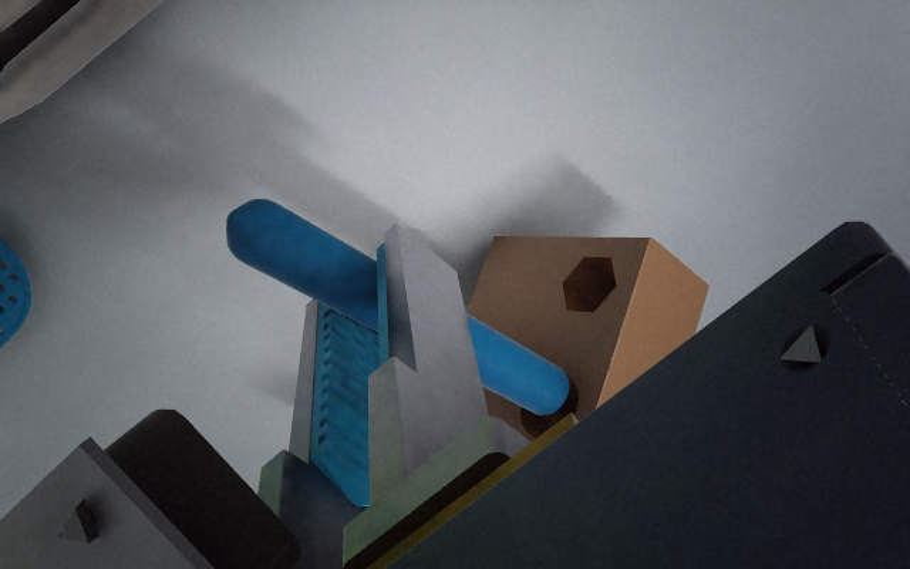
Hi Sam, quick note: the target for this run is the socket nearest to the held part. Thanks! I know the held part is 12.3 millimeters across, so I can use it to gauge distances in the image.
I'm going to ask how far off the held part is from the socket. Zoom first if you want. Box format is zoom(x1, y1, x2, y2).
zoom(440, 320, 610, 490)
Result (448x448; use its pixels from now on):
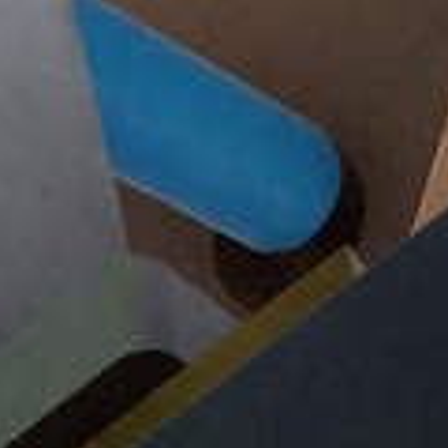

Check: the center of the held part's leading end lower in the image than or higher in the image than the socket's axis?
higher

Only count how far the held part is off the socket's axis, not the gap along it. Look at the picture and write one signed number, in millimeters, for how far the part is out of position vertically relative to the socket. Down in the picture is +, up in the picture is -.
-2.8 mm
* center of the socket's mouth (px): (287, 224)

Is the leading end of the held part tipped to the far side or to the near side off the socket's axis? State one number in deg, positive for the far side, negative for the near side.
+1.9

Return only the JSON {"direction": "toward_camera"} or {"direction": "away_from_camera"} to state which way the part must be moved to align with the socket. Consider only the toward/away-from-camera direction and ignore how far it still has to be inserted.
{"direction": "toward_camera"}

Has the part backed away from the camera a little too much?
Yes
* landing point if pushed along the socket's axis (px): (293, 192)
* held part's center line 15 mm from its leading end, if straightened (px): (183, 126)
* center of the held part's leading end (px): (286, 187)

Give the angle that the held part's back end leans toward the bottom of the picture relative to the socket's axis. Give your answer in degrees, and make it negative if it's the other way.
+1.3
